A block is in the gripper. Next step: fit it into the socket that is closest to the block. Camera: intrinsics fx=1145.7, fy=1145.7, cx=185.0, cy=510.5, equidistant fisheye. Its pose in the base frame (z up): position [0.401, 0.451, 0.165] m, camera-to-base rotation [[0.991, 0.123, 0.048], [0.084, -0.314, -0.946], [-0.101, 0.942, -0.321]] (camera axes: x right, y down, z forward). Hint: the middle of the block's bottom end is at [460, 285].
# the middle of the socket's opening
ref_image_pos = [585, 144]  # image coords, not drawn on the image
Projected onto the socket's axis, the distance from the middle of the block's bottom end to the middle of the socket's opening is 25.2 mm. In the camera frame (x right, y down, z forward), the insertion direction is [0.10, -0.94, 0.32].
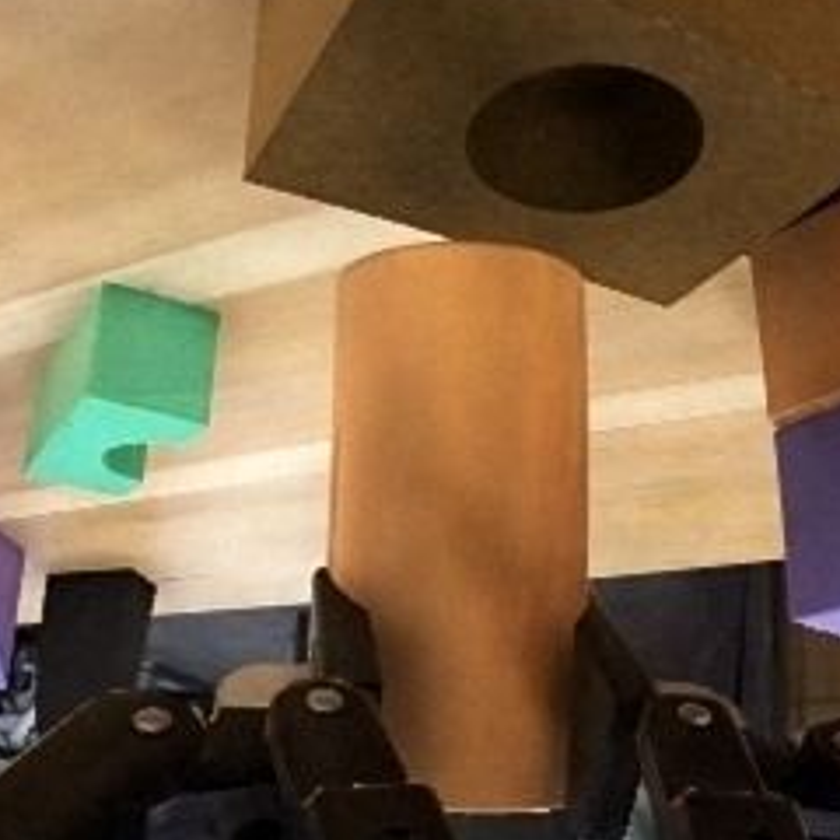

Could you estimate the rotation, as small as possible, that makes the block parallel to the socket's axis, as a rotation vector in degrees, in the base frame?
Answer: [-11, -3, 0]
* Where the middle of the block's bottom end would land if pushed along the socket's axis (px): [457, 153]
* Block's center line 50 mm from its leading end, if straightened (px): [455, 608]
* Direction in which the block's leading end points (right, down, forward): [0.06, -0.99, 0.13]

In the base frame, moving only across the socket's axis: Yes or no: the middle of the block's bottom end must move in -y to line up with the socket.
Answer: No

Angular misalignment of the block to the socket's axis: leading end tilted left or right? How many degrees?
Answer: Right, 1°

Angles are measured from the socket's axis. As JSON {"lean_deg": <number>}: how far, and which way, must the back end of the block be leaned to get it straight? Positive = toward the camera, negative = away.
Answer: {"lean_deg": 12}

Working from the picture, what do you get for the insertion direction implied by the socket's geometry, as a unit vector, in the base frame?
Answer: [0.00, 0.00, -1.00]

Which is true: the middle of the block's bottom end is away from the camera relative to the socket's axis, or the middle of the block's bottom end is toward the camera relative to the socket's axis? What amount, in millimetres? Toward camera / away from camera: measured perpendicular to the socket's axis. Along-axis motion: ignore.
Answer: Away, 1 mm
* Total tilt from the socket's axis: 12°
